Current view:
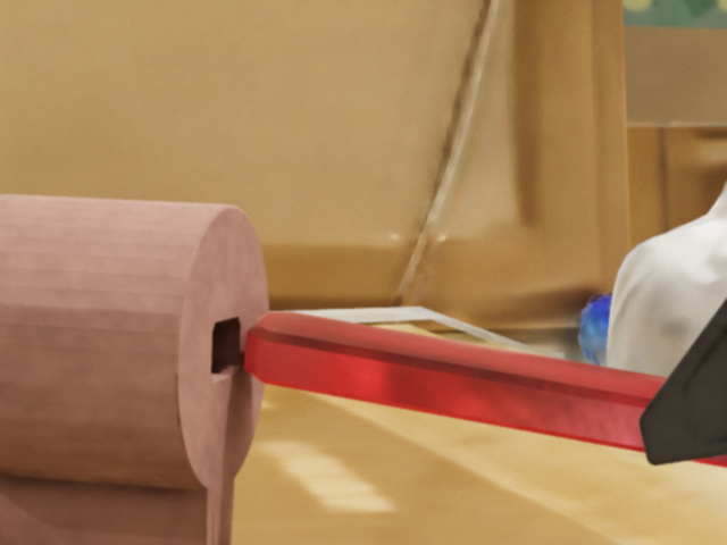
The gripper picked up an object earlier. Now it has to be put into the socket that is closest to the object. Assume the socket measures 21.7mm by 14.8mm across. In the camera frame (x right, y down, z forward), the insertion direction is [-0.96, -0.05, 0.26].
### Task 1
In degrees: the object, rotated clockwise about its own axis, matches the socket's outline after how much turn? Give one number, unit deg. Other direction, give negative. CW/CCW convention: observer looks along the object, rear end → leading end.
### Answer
12.2
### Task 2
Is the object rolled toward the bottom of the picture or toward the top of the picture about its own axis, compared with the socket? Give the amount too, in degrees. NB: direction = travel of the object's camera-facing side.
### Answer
12.2° down
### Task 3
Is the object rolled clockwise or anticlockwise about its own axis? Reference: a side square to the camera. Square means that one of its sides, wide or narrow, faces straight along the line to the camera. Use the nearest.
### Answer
anticlockwise
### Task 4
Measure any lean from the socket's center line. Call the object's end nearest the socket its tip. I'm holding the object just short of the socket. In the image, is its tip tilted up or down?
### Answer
Up
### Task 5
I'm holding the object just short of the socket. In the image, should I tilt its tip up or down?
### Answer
Down
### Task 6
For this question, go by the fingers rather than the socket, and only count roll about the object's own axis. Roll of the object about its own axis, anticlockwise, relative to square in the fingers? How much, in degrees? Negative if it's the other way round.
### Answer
9.5
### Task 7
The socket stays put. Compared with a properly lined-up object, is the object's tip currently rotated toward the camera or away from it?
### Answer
The tip is rotated 1.7° toward the camera.
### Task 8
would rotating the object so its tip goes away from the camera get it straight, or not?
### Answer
yes
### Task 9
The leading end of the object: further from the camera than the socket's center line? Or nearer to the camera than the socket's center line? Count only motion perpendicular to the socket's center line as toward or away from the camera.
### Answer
further
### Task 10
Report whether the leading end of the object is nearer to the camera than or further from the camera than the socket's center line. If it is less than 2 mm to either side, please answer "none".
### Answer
further
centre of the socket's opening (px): (226, 349)
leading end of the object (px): (252, 342)
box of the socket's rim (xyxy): [210, 315, 240, 383]
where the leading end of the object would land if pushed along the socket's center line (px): (244, 342)
